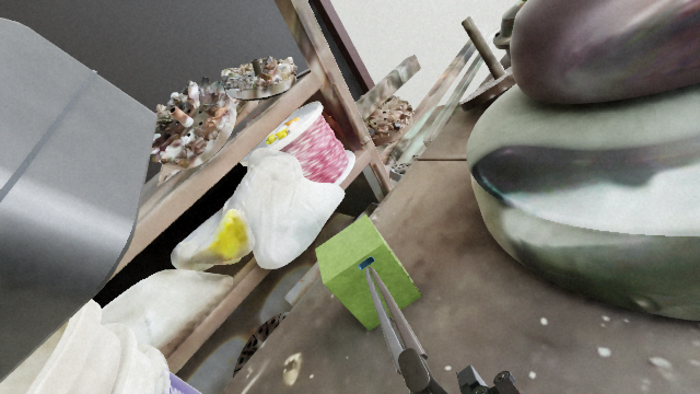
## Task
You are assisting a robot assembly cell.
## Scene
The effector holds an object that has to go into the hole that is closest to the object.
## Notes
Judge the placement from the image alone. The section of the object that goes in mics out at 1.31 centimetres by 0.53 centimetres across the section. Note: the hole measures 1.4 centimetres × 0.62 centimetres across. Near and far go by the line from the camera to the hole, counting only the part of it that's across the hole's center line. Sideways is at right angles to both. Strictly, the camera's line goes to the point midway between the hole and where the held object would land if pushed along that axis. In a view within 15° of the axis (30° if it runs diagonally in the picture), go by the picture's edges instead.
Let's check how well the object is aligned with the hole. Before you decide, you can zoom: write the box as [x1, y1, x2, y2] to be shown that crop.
[310, 220, 420, 330]
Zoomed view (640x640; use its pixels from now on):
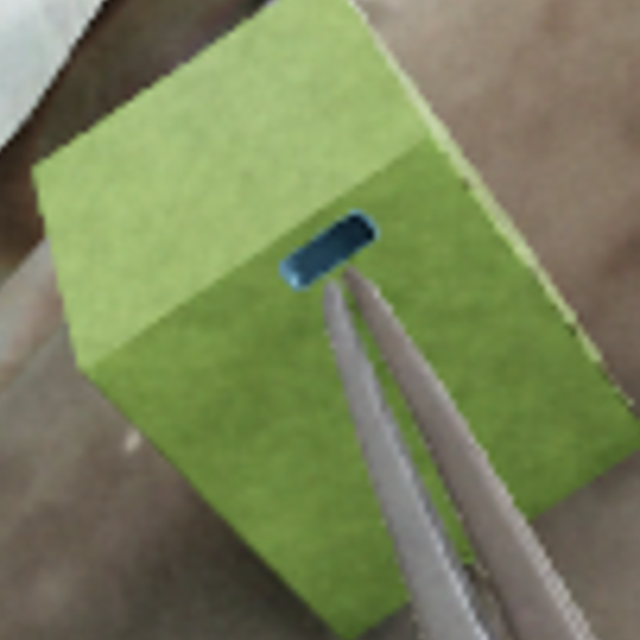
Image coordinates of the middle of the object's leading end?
[339, 280]
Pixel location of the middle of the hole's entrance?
[328, 250]
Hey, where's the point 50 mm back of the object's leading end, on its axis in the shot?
[476, 572]
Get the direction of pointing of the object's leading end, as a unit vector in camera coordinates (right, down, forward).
[-0.26, -0.46, 0.85]
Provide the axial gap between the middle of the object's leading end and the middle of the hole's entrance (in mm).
9.2 mm
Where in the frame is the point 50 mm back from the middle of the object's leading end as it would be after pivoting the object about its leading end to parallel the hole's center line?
[467, 552]
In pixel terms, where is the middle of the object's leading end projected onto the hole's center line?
[346, 289]
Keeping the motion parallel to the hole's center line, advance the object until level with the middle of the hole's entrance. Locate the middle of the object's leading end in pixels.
[321, 241]
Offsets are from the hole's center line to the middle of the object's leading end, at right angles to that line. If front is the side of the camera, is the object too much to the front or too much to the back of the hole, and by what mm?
Too much to the front, 2.1 mm.
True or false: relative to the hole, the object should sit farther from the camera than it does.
True
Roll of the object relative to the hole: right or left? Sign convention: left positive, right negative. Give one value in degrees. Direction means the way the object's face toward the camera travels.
+2
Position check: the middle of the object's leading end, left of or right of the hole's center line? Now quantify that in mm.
left, 0.3 mm
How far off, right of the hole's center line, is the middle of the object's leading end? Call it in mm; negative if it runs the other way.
-0.3
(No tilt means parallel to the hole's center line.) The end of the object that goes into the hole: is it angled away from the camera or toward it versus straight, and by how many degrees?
Toward the camera, 4°
